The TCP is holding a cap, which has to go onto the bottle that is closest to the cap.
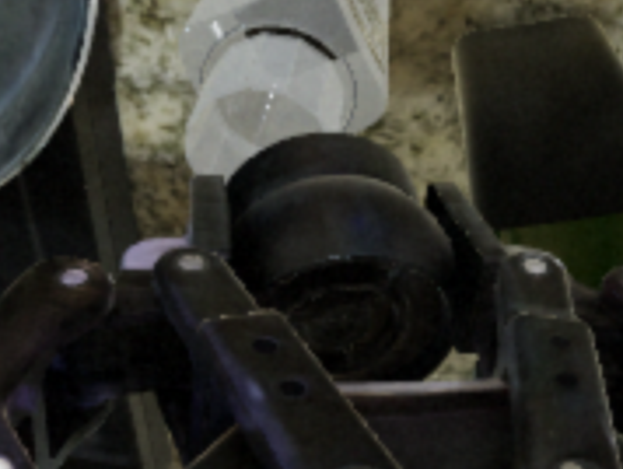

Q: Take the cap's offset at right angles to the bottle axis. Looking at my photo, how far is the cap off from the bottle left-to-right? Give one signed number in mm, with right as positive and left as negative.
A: +17.6 mm
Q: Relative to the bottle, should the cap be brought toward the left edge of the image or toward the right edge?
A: It should be brought toward the left edge.
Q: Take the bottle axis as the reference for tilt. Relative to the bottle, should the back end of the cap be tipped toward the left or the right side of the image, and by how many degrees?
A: Toward the left side, 14 degrees
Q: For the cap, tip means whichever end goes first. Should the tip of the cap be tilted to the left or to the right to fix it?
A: The tip should be tilted to the right.
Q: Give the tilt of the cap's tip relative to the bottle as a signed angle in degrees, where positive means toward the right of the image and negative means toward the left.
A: -14°
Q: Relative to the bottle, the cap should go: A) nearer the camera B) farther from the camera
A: B
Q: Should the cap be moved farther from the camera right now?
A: Yes
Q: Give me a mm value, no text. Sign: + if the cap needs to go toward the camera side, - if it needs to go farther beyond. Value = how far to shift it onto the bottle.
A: -6.0
